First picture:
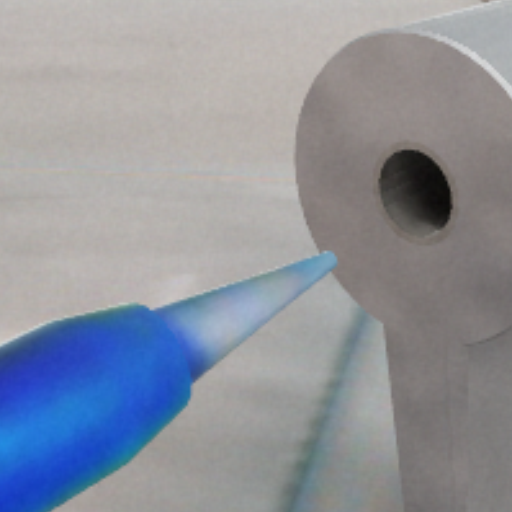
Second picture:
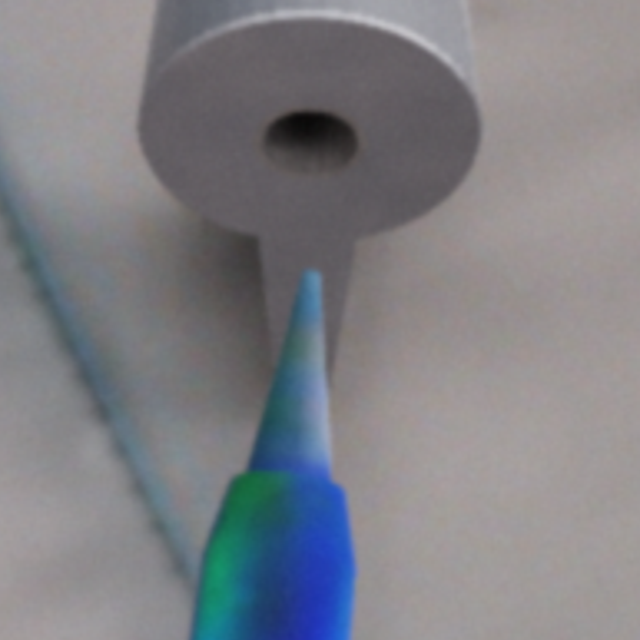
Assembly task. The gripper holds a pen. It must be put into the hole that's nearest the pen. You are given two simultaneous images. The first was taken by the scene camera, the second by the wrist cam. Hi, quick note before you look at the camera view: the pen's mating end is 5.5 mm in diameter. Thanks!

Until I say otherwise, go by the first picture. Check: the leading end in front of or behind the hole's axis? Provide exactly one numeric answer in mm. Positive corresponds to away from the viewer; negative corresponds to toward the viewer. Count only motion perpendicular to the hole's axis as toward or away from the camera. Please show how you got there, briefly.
The first picture: leading end at (330, 259), hole at (414, 193)
The second picture: leading end at (310, 274), hole at (310, 143)
Let g be the gap along the axis, d the offset away from the first picture's camera, and s the offset downward in the first picture
s ≈ 2.1 mm
In the first picture it looks 8.8 mm out along the axis: 0.66 g + 0.75 d - 0.01 s = 8.8
In the second picture it looks 0.2 mm across the axis (right is positive): -0.89 d + 0.47 s = 0.2
Solving: g = 12.4 mm, d = 0.9 mm
Answer: 0.9
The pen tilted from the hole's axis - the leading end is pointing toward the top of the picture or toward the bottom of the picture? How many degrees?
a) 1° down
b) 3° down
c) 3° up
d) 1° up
c
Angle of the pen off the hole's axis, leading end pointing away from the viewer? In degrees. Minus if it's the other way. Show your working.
Leading end at (330, 259)
20 mm back along its center line: (135, 366)
If it were straight, that would be at (145, 348)
The difference has a component of 18.3 px away from the viewer
At about 8.07 px/mm, that's 18.3 / 8.07 = 2.3 mm
Its tail end leans asin(2.3 / 20) = 7° that way, so its leading end points toward the viewer
Answer: -7
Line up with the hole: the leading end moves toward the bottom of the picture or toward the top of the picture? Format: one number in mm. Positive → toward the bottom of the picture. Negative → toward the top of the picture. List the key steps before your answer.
Leading end at (330, 259), hole at (414, 193)
Gap along the axis ≈ 12.3 mm
Pushed straight in, it lands at (417, 217)
Its miss has a component of 22.7 px toward the bottom of the picture
Scale that way ≈ 10.79 px/mm
Offset = 22.7 / 10.79 = 2.1 mm
Answer: -2.1
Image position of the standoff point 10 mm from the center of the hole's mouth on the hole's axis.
(344, 225)
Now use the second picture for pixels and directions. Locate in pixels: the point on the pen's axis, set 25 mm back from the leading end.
(277, 572)
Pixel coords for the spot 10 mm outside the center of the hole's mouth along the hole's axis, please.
(308, 235)
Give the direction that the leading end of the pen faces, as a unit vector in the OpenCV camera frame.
[0.11, -0.82, 0.56]
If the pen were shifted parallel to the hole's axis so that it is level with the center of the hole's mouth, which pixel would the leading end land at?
(312, 160)
